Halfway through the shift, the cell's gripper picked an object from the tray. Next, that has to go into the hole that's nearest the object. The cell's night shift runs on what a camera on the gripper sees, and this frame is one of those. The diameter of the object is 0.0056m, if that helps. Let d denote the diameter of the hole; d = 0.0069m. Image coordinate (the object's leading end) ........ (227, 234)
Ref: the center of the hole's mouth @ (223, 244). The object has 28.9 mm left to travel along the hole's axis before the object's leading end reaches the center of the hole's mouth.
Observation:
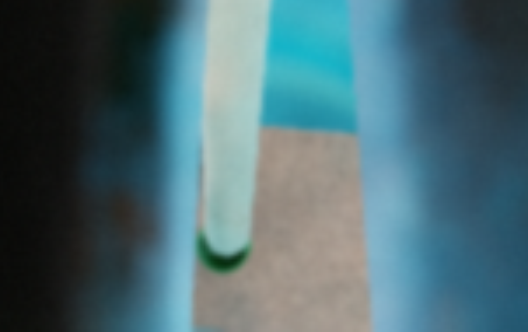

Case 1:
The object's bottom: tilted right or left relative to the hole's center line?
left

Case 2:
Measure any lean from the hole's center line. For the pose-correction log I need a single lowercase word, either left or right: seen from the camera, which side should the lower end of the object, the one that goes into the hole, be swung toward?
right

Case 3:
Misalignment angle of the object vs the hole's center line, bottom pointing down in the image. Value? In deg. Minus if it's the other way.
+1

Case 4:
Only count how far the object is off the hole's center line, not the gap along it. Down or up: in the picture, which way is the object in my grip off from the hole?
down

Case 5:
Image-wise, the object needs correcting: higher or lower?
Higher

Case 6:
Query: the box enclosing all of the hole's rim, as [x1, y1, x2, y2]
[199, 219, 247, 270]

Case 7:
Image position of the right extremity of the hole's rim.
(247, 244)

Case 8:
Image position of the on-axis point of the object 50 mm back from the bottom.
(230, 131)

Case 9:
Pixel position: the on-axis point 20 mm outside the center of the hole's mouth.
(213, 216)

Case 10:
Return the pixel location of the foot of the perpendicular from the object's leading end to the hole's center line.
(207, 203)

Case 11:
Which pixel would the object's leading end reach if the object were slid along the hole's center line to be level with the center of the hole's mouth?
(241, 272)

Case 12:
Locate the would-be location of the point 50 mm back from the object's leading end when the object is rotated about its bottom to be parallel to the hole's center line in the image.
(193, 140)

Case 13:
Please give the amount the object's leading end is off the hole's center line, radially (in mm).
4.6 mm
